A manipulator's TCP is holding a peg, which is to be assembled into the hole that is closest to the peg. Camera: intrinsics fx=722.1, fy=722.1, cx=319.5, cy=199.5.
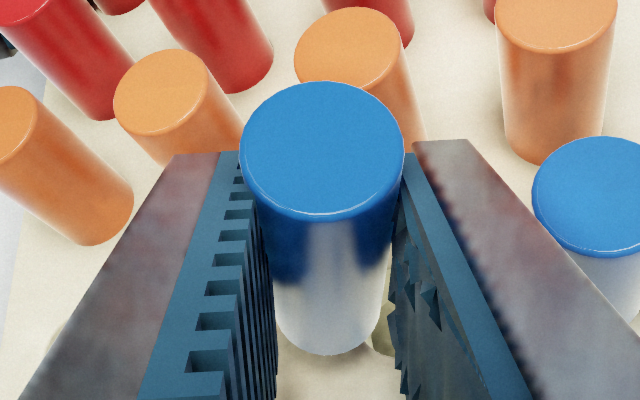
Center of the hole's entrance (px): (401, 310)
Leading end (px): (327, 304)
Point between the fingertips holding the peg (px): (326, 254)
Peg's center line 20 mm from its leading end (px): (324, 242)
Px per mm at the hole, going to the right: 6.8
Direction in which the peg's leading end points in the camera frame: [0.02, 0.47, 0.88]
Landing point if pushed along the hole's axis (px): (346, 327)
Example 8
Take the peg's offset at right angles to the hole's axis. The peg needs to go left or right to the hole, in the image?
Right
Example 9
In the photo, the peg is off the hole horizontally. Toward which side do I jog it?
The right side
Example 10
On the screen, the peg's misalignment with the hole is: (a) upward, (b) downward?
(b) downward
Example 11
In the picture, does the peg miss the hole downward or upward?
It misses downward in the picture.
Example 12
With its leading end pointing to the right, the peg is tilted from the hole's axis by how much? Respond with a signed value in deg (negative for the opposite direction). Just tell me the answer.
-14
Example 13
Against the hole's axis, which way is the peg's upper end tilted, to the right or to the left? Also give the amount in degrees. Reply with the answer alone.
14° right
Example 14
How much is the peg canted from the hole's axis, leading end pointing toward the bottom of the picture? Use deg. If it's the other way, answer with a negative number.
1
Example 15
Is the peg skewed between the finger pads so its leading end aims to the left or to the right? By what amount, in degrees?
0°
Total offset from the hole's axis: 0.0085 m
